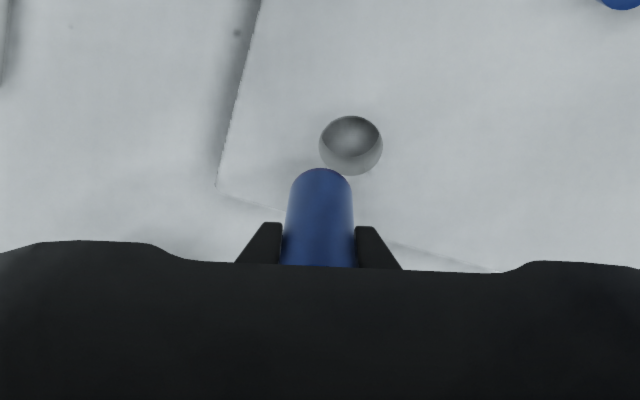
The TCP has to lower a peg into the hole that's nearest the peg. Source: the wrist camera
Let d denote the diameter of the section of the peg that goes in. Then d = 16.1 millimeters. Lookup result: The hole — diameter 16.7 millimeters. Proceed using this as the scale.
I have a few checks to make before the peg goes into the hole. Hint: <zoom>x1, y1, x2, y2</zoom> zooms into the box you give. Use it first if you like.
<zoom>220, 110, 460, 350</zoom>
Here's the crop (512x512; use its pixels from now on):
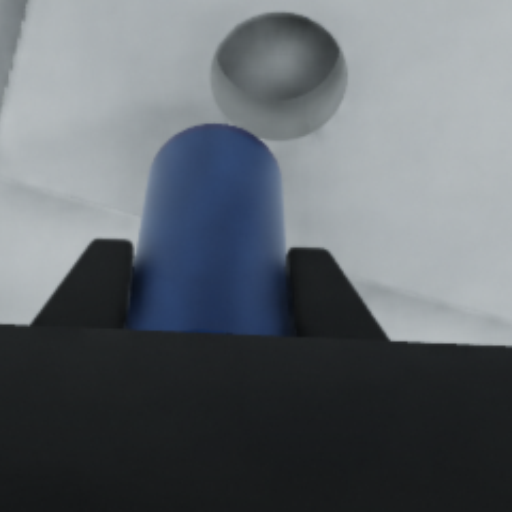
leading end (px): (215, 185)
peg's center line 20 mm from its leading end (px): (210, 259)

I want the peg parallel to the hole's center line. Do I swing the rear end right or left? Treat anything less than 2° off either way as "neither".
neither
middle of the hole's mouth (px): (278, 78)
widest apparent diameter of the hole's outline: 136 px
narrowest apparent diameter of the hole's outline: 127 px
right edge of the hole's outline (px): (347, 79)
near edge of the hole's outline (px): (280, 12)
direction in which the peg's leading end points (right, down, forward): [0.02, -0.40, 0.92]

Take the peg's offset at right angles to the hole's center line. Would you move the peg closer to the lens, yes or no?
Yes

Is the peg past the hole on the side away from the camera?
Yes
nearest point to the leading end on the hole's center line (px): (280, 117)
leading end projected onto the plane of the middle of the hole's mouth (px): (217, 142)

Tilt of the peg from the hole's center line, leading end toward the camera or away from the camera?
away

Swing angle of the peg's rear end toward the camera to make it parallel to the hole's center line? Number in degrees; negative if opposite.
-2

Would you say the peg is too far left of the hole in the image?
Yes

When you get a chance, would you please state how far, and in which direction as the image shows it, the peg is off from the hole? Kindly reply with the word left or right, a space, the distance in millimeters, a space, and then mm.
left 7.5 mm
